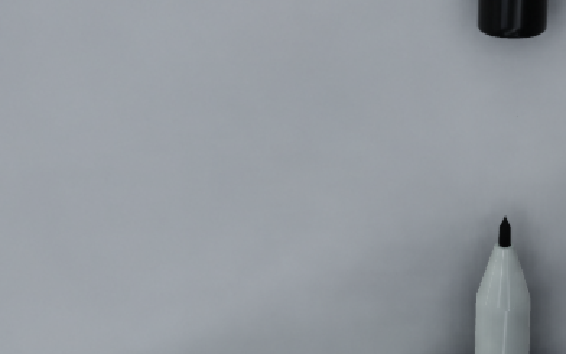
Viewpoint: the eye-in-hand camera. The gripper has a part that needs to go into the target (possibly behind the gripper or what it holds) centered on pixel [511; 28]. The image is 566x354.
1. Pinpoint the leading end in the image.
(505, 215)

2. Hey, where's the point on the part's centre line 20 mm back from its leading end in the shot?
(502, 331)

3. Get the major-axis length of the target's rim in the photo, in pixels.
60 px

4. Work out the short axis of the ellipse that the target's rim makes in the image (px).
17 px

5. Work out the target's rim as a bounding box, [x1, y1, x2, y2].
[481, 20, 542, 37]

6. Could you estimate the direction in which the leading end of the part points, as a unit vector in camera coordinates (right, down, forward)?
[-0.01, -0.97, -0.24]

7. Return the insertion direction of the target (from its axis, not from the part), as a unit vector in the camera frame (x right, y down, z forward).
[-0.01, -0.93, -0.37]

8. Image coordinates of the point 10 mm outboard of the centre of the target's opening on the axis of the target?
(510, 93)

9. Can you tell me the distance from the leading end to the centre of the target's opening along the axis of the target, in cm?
3.04 cm

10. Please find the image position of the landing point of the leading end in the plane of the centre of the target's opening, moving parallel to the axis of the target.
(510, 28)

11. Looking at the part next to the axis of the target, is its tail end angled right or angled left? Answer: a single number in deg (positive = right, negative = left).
0

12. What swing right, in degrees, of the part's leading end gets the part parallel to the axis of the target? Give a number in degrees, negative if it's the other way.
0

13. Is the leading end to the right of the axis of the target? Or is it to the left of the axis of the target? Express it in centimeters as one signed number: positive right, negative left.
-0.02

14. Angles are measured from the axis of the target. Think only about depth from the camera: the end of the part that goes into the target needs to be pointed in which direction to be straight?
Toward the camera

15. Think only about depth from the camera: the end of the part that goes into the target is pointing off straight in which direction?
Away from the camera

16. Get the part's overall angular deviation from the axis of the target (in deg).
7°
